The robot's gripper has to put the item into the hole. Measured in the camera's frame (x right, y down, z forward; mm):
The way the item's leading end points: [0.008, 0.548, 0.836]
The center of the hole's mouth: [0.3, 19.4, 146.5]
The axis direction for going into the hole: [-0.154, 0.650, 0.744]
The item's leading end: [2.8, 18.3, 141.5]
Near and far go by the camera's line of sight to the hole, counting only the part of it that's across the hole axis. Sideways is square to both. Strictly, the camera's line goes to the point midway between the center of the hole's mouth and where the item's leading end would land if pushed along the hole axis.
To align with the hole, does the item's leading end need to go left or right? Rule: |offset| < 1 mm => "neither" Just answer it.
left
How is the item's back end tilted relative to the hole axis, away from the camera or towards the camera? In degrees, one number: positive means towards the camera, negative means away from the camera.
10
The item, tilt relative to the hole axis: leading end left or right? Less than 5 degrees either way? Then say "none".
right
